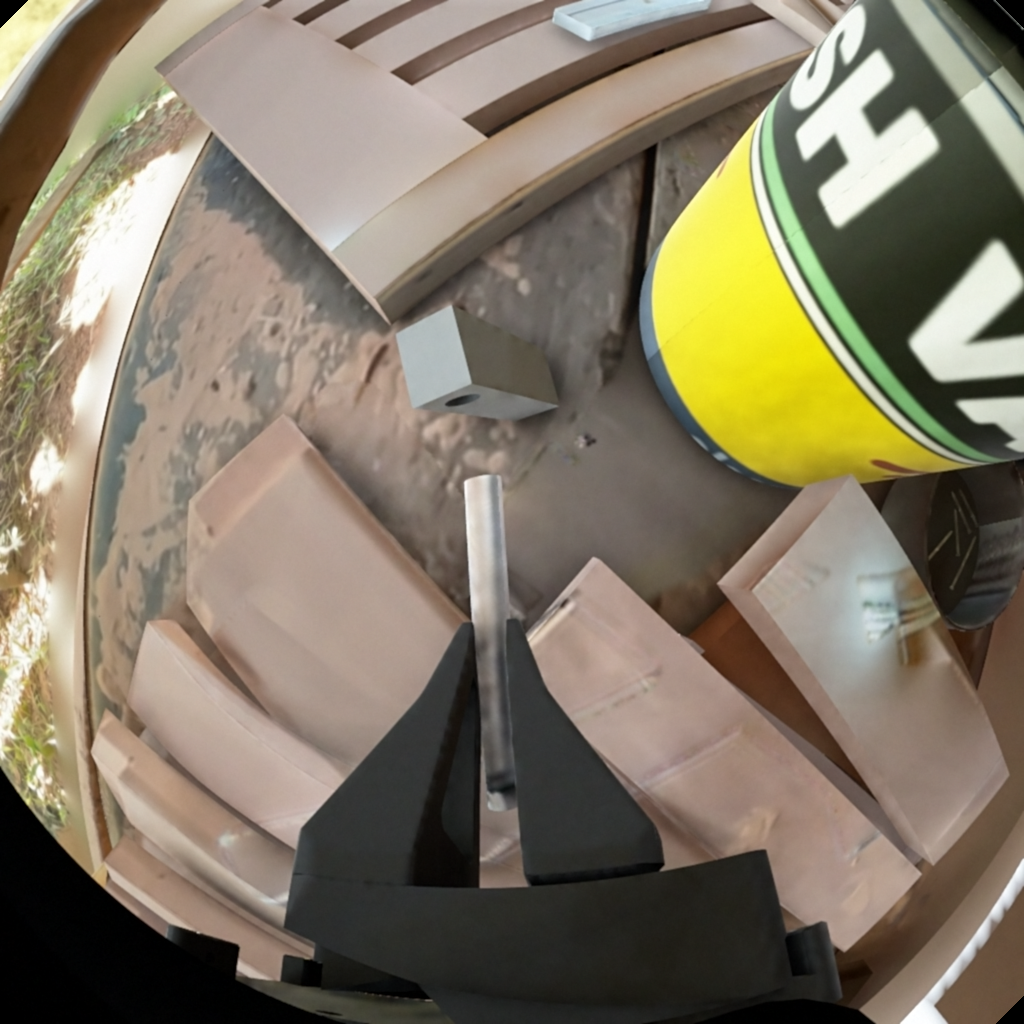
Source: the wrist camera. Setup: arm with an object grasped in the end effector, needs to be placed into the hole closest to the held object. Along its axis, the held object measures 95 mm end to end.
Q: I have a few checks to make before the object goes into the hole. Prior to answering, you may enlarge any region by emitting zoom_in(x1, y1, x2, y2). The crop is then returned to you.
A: zoom_in(290, 310, 590, 610)
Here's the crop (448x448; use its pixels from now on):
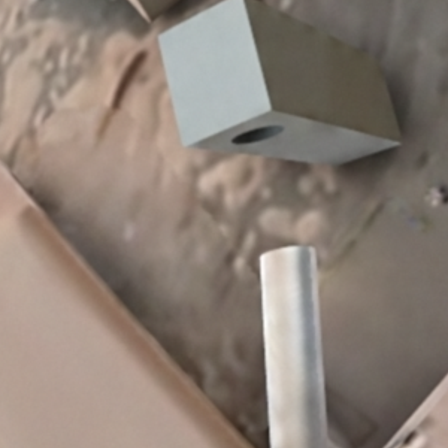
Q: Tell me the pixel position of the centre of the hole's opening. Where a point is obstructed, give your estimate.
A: (257,135)
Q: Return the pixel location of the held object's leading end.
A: (288,250)
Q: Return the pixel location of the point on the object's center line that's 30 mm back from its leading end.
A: (298,406)
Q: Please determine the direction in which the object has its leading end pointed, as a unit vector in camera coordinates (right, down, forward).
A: [-0.07, -0.98, 0.20]
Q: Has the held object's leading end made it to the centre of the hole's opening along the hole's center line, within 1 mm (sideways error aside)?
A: No
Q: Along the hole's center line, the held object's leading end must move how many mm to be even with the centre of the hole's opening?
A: 27 mm
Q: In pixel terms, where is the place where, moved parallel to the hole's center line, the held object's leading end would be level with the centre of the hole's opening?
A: (254,117)
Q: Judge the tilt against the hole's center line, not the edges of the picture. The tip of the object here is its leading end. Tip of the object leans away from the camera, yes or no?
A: Yes
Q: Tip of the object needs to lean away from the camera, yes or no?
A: No
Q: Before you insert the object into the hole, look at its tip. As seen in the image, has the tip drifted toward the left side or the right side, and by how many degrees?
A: The right side, 10 degrees
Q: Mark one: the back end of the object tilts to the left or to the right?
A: left
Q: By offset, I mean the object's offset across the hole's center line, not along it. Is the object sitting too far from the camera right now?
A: No
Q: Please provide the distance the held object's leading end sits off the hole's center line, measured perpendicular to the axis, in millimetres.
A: 15 mm
